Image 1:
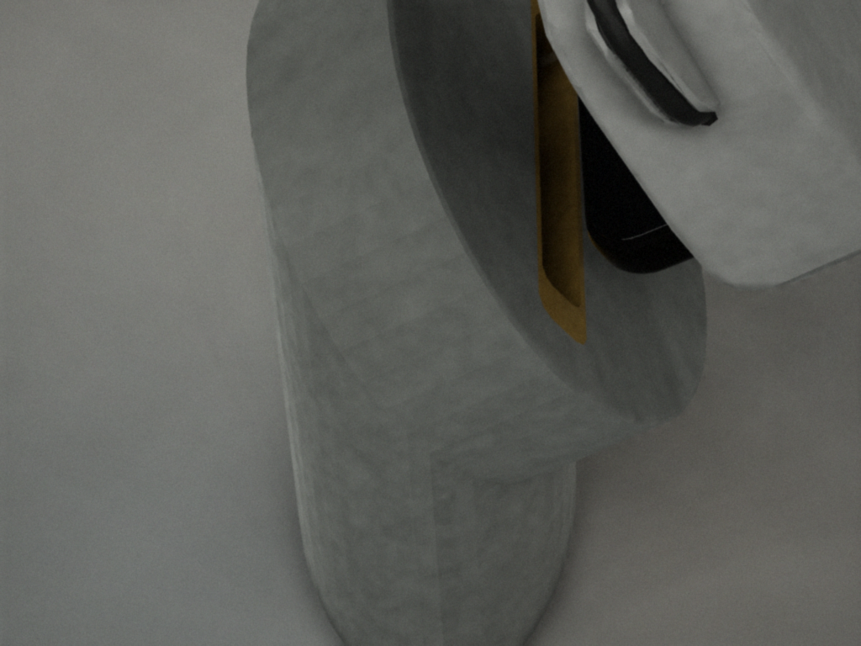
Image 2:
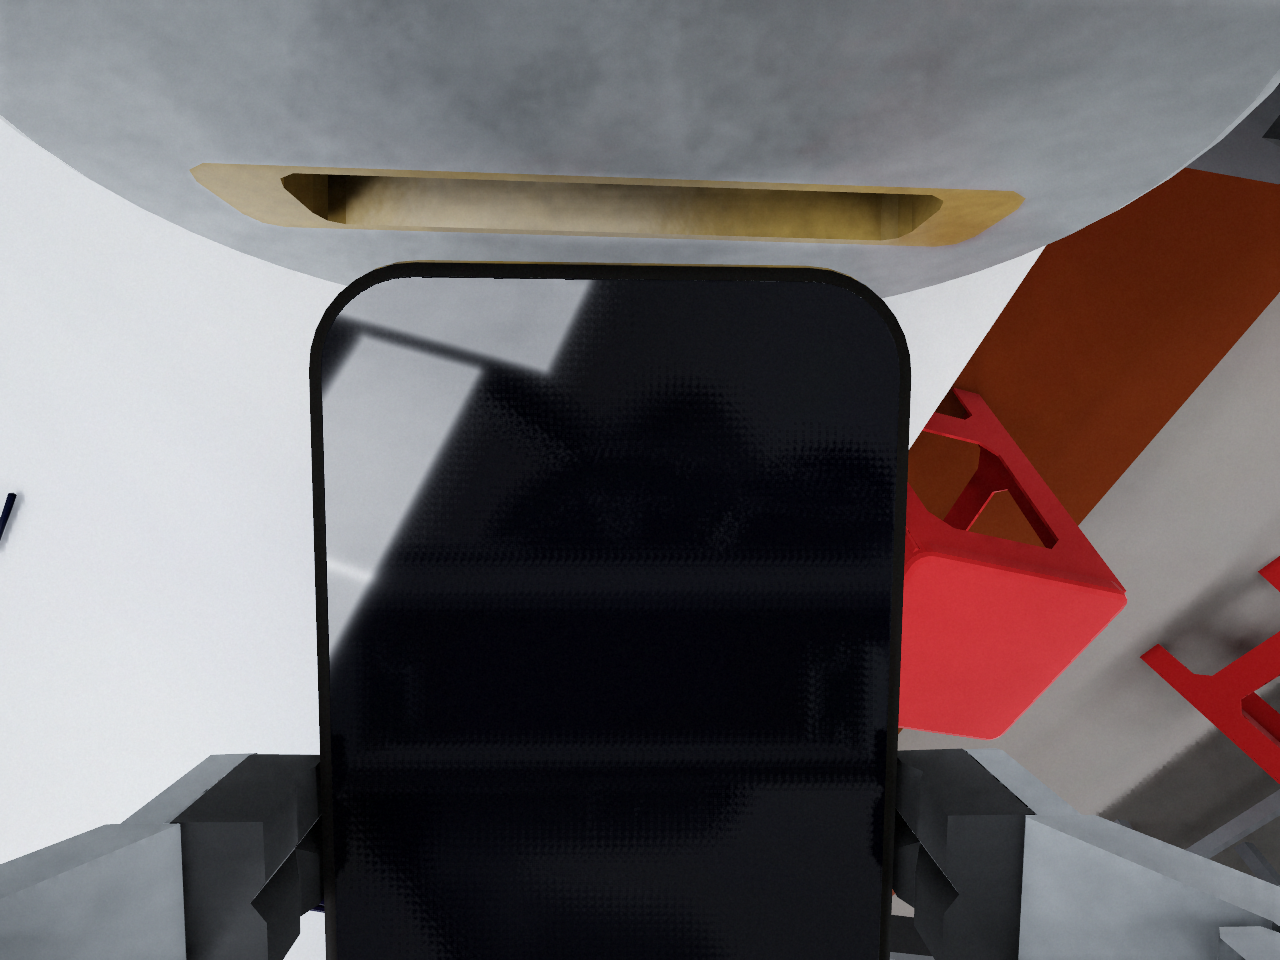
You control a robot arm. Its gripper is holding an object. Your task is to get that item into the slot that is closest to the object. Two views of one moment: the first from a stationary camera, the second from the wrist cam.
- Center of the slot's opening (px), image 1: [557, 155]
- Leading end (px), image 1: [587, 148]
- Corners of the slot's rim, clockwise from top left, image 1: [535, 6], [571, 44], [581, 313], [542, 276]
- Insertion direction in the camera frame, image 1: [-0.82, 0.37, 0.44]
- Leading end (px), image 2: [615, 268]
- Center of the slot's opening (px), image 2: [619, 210]
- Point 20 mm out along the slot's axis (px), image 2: [617, 377]
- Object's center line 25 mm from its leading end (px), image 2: [614, 472]
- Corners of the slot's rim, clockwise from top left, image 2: [265, 172], [956, 195], [899, 241], [325, 223]
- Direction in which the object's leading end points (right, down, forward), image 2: [0.01, -1.00, -0.07]
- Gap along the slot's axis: 6 mm
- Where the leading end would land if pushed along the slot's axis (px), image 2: [615, 215]
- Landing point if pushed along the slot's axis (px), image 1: [561, 161]

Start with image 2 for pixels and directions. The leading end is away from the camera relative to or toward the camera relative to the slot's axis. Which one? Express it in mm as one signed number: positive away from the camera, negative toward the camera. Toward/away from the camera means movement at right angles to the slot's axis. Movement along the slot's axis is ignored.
+2

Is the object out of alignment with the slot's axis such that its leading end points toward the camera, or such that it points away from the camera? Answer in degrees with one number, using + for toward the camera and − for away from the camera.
+3

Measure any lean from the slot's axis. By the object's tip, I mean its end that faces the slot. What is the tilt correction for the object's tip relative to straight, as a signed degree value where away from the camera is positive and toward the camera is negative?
+3°

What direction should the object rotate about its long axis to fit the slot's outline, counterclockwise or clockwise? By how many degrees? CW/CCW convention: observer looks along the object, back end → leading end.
1° clockwise

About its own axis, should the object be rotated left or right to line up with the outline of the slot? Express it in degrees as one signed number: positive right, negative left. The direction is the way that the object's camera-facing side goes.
+1

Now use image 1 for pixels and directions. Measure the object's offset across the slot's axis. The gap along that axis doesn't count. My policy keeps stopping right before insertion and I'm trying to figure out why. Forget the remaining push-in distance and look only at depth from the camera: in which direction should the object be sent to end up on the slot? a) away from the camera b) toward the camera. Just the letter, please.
b
